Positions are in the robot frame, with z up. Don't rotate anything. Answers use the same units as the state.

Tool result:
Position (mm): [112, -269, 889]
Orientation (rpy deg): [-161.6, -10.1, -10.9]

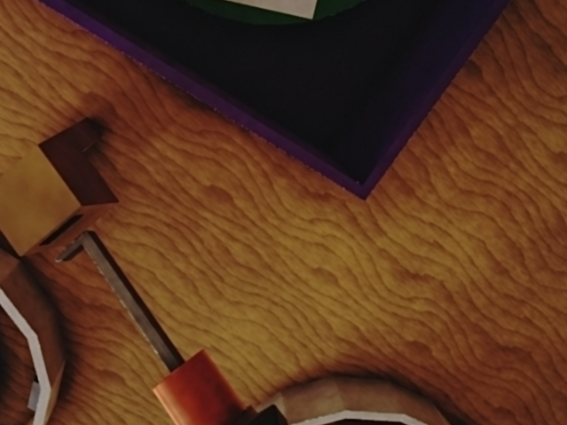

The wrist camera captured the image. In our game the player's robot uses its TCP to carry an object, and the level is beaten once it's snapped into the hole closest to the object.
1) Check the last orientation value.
[-161.6, -10.1, -10.9]
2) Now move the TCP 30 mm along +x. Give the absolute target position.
[142, -269, 889]
